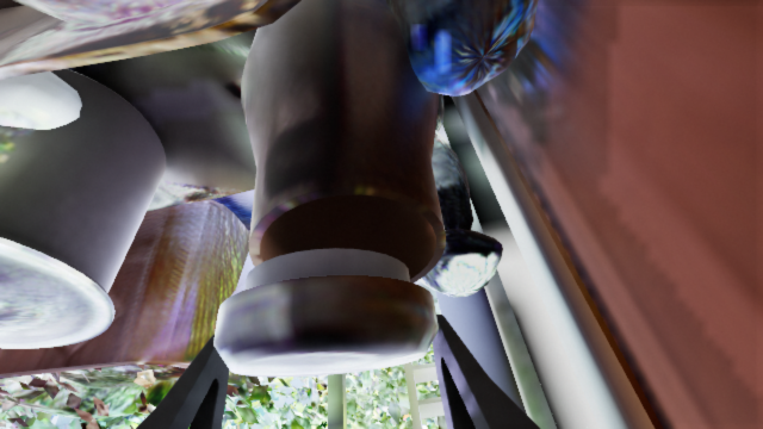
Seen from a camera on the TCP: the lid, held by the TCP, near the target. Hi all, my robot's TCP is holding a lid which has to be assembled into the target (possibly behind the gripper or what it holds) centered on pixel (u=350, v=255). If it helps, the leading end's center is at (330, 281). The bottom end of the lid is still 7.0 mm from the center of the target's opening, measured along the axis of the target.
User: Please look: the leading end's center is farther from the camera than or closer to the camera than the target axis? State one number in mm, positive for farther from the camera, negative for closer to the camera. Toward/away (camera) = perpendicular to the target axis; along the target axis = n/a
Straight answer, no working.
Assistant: 8.4

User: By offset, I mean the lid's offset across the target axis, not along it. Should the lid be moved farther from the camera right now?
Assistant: No

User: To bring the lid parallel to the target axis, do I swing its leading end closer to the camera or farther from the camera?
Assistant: Farther
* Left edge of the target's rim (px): (260, 259)
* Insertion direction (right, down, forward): [-0.10, -0.75, 0.65]
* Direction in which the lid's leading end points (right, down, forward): [-0.09, -0.86, 0.50]
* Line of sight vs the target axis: 56°
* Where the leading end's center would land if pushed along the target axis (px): (330, 267)
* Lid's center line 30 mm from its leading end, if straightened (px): (330, 354)
